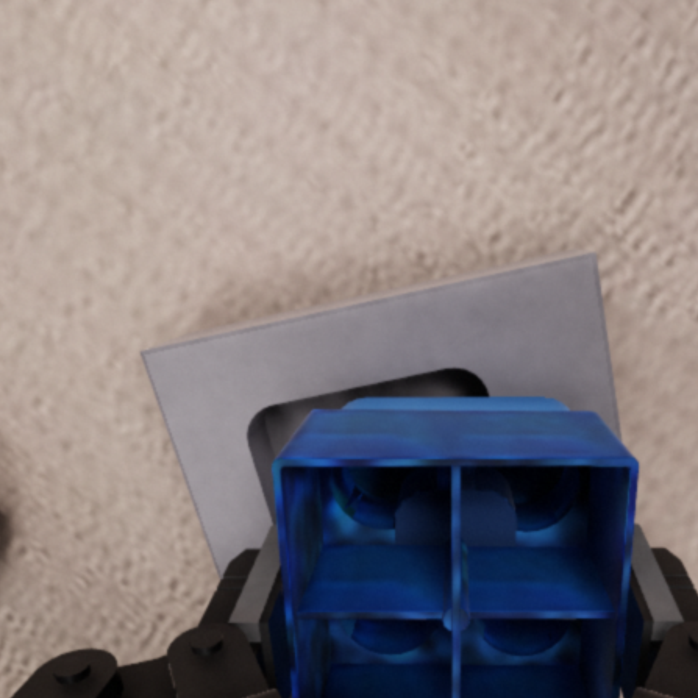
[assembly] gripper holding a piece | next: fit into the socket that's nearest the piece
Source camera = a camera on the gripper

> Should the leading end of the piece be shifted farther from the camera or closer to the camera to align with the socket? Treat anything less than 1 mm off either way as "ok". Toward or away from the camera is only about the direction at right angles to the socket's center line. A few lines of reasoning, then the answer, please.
Leading end at (455, 515), socket at (389, 505)
Gap along the axis ≈ 0.9 mm
Pushed straight in, it lands at (455, 514)
Its miss has a component of 1.1 px farther from the camera
Scale that way ≈ 3.7 px/mm
Offset = 1.1 / 3.7 = 0.3 mm
Answer: ok
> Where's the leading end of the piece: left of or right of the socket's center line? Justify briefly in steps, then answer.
Leading end at (455, 515), socket at (389, 505)
Gap along the axis ≈ 0.9 mm
Pushed straight in, it lands at (455, 514)
Its miss has a component of 66.7 px right
Scale that way ≈ 3.95 px/mm
Offset = 66.7 / 3.95 = 16.9 mm
Answer: right
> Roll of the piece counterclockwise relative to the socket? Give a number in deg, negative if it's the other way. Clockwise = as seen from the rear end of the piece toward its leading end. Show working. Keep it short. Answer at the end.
Across its leading end, its midline runs from (338, 516) to (572, 515)
Matched to the socket, that would run from (341, 538) to (571, 492)
So it's rolled about 12° clockwise
Answer: -12
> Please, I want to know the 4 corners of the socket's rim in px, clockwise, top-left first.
(237, 412), (482, 360), (527, 590), (307, 632)
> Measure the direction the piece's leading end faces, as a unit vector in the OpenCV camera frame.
[-0.01, -0.34, 0.94]
